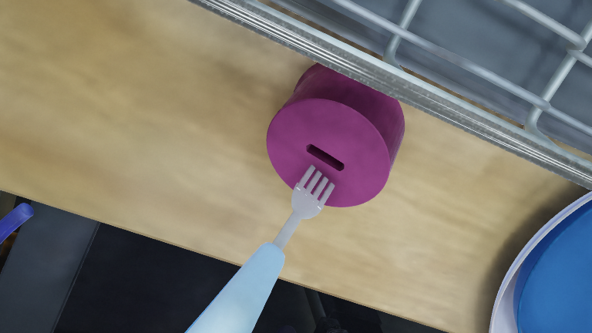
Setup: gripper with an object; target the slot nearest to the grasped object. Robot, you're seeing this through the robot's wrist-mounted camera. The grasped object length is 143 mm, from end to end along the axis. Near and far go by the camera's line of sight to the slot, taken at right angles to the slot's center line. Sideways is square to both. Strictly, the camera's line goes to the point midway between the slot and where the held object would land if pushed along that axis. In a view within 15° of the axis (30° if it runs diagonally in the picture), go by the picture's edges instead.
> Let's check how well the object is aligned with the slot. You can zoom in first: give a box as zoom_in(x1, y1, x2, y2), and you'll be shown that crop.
zoom_in(250, 90, 430, 270)
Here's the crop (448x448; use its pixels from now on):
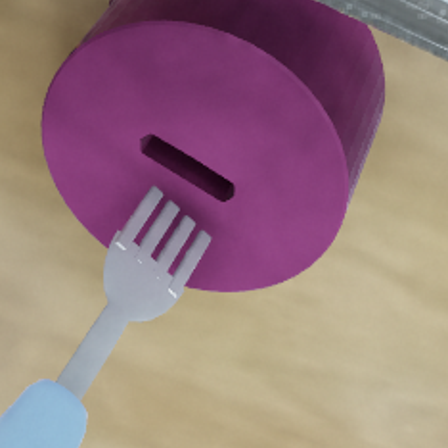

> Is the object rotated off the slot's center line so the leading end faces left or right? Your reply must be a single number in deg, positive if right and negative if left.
2

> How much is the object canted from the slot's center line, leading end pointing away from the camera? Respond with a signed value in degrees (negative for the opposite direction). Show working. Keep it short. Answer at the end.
If it were straight, the object would be seen about 42° from end-on
It's seen about 47° from end-on
Its tail end leans 47 - 42 = 5° away from the camera, so its leading end points toward the camera
So: -5

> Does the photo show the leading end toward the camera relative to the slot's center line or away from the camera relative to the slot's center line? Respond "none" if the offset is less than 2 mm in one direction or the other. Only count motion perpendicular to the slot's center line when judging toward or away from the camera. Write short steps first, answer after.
Leading end at (182, 212), slot at (187, 167)
Gap along the axis ≈ 2.4 mm
Pushed straight in, it lands at (185, 205)
Its miss has a component of 33.8 px away from the camera
Scale that way ≈ 3.53 px/mm
Offset = 33.8 / 3.53 = 9.6 mm
So: away

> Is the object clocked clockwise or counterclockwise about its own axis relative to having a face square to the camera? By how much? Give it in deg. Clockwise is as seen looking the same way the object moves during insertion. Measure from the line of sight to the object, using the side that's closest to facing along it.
clockwise, 14°

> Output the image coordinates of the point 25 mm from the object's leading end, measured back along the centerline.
(134, 288)

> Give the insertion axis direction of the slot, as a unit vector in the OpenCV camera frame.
[0.37, -0.57, 0.74]

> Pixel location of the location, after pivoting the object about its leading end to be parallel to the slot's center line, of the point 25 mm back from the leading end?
(141, 284)
